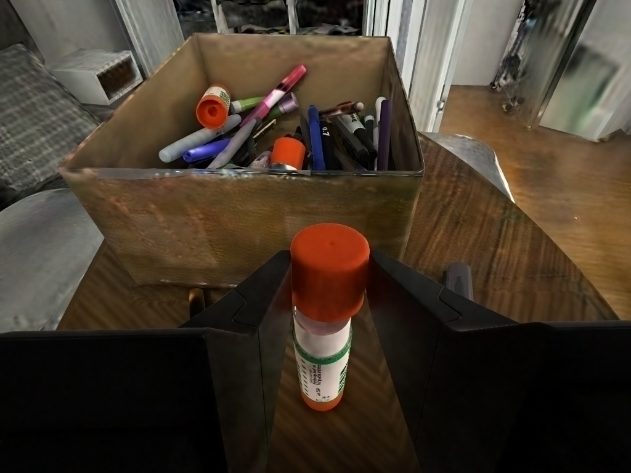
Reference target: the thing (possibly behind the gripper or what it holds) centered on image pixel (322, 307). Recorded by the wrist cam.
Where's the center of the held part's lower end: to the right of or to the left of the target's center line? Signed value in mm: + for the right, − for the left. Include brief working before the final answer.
Lower end at (327, 294), target at (322, 307)
Gap along the axis ≈ 10.3 mm
Pushed straight on, it lands at (327, 308)
Its miss has a component of 5.0 px to the right
Scale that way ≈ 2.59 px/mm
Offset = 5.0 / 2.59 = 1.9 mm
Final answer: +1.9
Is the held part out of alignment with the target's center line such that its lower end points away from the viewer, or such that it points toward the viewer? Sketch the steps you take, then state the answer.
Lower end at (327, 294)
20 mm back along its center line: (329, 251)
If it were straight, that would be at (328, 260)
The difference has a component of 10.0 px away from the viewer
At about 2.43 px/mm, that's 10.0 / 2.43 = 4.1 mm
Its top leans asin(4.1 / 20) = 12° that way, so its lower end points toward the viewer
Final answer: toward
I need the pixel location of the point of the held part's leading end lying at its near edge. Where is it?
(327, 323)
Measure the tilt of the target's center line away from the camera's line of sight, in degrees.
30°
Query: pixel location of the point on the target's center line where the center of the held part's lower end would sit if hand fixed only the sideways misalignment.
(322, 293)
